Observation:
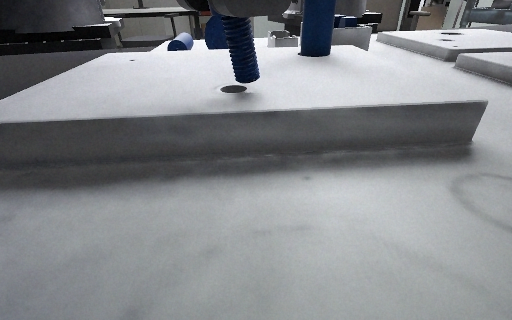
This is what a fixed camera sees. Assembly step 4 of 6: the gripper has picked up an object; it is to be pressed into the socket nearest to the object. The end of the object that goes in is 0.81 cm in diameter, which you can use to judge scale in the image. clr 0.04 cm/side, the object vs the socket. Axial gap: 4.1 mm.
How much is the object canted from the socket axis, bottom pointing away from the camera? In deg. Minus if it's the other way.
8
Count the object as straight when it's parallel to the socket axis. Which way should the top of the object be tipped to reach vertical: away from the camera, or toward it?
away
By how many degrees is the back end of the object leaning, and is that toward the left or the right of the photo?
9°, toward the left.
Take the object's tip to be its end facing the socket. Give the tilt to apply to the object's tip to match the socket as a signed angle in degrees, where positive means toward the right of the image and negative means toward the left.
-9°
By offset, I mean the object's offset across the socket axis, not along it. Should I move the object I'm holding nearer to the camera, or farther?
I should move it farther.
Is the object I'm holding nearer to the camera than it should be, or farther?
It's nearer than it should be.
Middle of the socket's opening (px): [233, 88]
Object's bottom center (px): [247, 78]
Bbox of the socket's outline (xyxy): [220, 85, 246, 92]
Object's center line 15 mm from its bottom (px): [237, 29]
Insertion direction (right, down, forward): [0.02, 0.85, 0.52]
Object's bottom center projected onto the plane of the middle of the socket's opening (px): [248, 90]
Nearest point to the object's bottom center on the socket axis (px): [232, 76]
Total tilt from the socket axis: 12°
